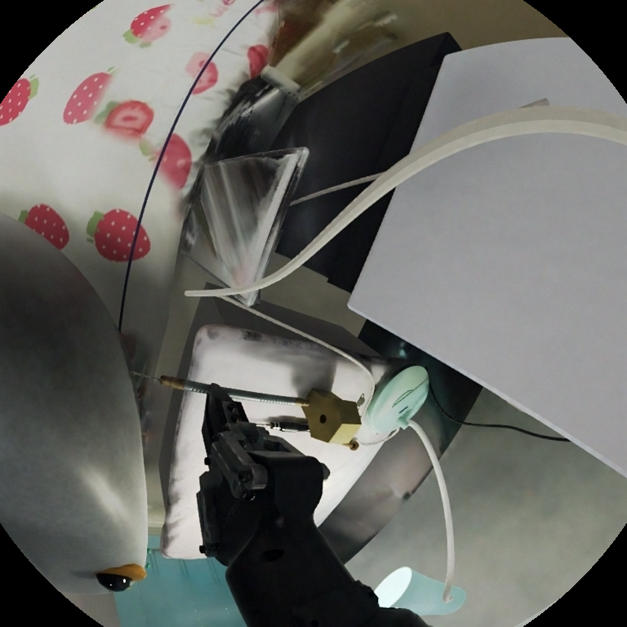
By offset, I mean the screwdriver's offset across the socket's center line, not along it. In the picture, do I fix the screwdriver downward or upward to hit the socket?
Fix it downward in the picture.
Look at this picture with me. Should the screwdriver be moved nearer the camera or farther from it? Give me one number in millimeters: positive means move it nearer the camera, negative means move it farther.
+4 mm
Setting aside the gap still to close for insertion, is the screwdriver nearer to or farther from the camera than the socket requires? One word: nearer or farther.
farther
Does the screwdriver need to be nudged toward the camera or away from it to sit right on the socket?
Toward it
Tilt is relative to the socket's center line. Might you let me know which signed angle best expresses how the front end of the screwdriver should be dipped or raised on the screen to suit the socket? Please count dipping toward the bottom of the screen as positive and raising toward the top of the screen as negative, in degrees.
+3°
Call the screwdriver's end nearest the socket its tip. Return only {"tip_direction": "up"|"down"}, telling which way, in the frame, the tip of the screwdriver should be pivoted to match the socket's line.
{"tip_direction": "down"}
